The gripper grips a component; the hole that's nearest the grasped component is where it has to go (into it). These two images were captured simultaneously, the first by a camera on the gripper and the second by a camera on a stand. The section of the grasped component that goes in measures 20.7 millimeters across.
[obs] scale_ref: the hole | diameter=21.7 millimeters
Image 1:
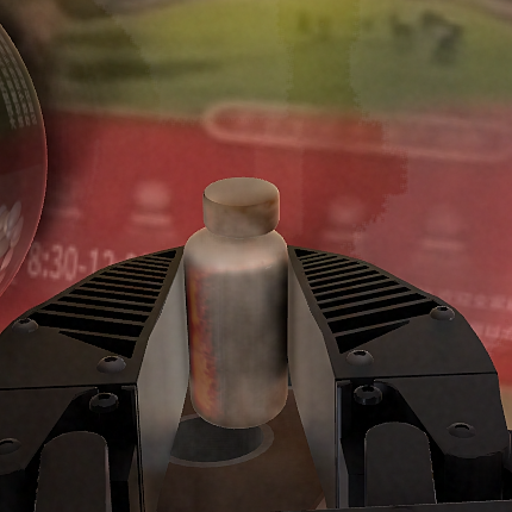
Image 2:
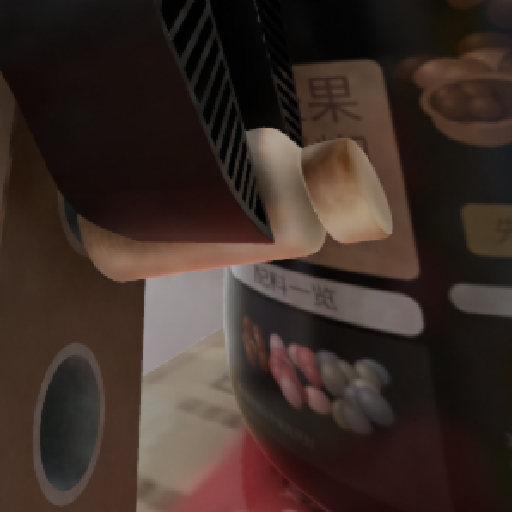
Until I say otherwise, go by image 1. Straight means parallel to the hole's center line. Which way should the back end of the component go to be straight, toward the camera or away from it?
Away from the camera, by 14.4°.
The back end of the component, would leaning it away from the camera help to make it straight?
Yes
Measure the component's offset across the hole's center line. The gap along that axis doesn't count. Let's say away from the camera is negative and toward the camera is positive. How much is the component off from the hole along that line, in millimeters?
-5 mm
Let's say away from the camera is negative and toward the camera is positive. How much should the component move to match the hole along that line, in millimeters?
+5 mm
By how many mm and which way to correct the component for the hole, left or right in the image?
6 mm left
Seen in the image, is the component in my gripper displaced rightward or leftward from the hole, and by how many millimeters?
Rightward, 6 mm
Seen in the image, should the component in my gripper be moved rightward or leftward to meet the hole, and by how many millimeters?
Leftward, 6 mm
